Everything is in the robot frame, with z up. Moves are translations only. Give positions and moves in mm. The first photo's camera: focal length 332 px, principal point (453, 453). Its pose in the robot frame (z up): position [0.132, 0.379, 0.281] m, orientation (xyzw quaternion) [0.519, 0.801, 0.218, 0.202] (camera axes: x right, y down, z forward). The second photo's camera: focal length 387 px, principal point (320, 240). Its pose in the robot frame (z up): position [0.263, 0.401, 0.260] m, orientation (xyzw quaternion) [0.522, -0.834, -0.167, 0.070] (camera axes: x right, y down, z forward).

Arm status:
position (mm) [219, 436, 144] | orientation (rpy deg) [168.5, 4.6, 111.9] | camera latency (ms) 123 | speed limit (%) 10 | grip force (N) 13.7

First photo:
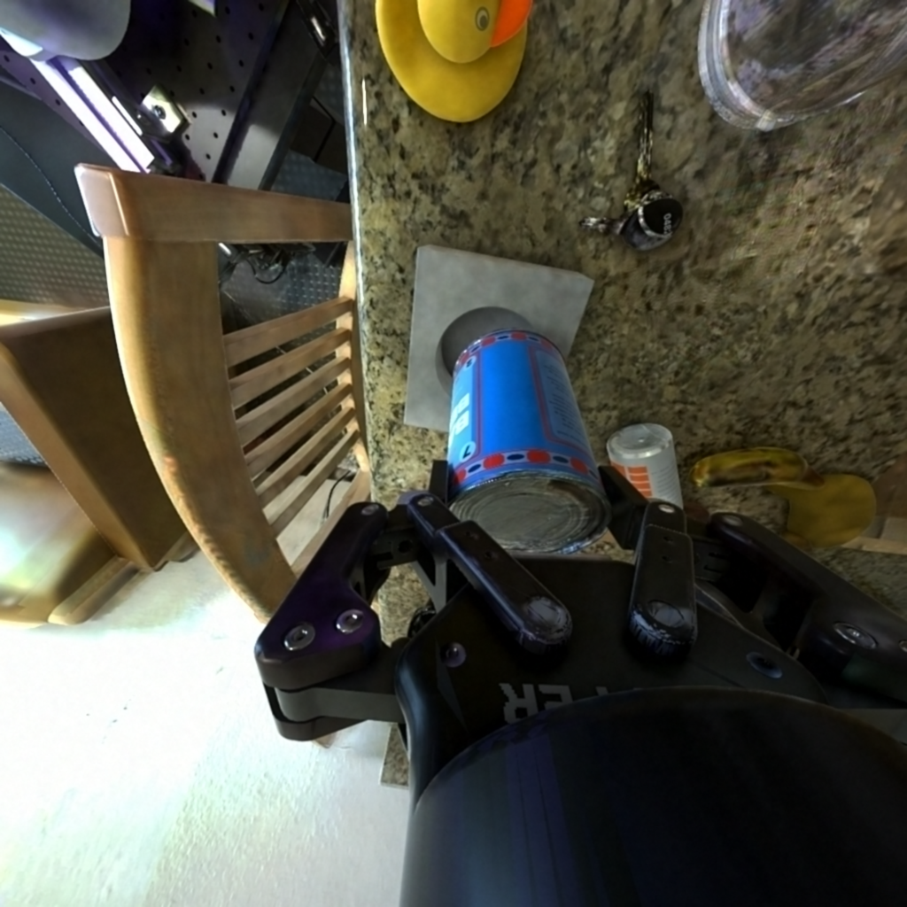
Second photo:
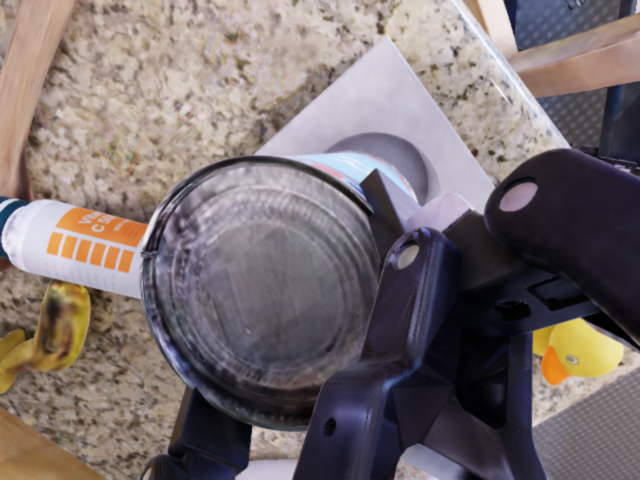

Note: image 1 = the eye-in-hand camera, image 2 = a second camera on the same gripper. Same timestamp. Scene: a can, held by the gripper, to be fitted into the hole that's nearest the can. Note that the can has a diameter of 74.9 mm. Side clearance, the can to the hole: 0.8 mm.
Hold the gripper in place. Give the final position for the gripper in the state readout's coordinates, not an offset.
[219, 436, 144]
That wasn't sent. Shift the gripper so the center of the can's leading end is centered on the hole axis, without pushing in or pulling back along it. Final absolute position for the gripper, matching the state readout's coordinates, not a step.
[220, 421, 144]
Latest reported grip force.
13.7 N
